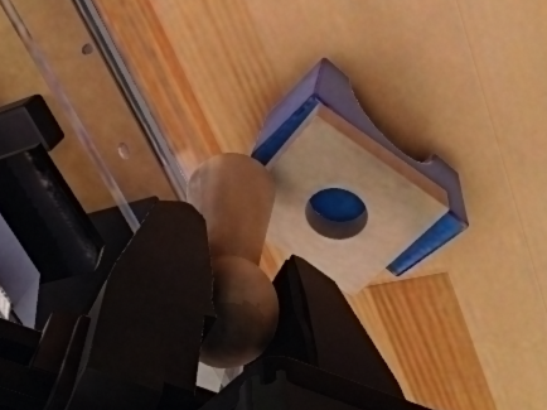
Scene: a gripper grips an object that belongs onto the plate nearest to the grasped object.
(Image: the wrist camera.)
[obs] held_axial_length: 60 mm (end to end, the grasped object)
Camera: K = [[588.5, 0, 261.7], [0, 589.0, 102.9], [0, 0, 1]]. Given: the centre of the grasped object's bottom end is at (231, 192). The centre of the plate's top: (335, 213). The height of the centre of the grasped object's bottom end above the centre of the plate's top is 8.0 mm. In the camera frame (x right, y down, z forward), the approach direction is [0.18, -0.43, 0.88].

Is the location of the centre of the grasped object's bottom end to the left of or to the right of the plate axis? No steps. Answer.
Left

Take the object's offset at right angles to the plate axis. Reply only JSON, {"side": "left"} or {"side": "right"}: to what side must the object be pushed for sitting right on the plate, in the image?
{"side": "right"}

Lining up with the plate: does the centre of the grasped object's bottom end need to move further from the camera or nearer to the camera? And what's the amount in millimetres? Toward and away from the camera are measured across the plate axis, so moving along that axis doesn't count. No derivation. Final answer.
3.6 mm further

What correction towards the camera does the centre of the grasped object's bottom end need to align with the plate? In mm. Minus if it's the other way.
-3.6

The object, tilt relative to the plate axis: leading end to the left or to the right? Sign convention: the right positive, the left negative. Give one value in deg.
-10

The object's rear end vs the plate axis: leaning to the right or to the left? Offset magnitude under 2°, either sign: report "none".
Right

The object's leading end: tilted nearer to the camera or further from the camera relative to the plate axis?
Further

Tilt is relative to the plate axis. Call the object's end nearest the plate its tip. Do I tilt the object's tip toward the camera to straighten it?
Yes.
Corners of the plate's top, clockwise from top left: (315, 114), (452, 210), (352, 299), (229, 217)
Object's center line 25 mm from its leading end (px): (229, 240)
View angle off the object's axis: 26°
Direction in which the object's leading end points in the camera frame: [-0.03, -0.30, 0.95]
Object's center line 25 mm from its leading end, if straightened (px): (206, 253)
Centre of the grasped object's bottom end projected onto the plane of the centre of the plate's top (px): (237, 176)
